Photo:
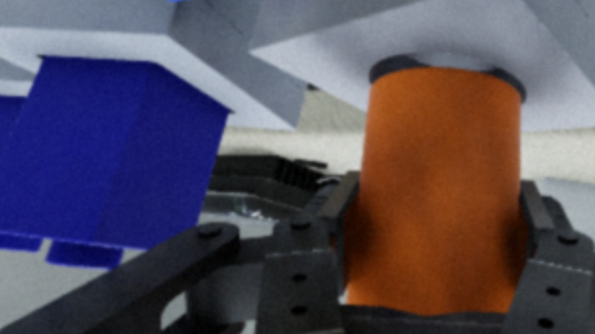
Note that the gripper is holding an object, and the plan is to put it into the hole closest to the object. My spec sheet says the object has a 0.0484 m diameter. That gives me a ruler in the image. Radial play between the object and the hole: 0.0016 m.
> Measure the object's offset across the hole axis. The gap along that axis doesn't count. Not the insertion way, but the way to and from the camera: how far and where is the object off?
5 mm too close to the camera
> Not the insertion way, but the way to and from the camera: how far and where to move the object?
5 mm farther from the camera
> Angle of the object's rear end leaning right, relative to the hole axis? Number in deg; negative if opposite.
+4
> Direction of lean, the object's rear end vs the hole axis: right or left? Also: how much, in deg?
right, 4 degrees
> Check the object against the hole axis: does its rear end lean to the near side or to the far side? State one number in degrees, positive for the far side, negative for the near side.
+1
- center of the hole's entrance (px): [447, 90]
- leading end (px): [445, 97]
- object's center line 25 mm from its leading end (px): [440, 174]
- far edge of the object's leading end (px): [442, 121]
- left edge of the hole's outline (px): [368, 79]
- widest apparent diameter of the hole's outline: 159 px
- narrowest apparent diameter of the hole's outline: 62 px
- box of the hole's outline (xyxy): [368, 53, 526, 118]
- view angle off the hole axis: 68 degrees
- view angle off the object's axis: 69 degrees
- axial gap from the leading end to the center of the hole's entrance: 5 mm
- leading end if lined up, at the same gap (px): [445, 103]
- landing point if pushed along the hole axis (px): [447, 84]
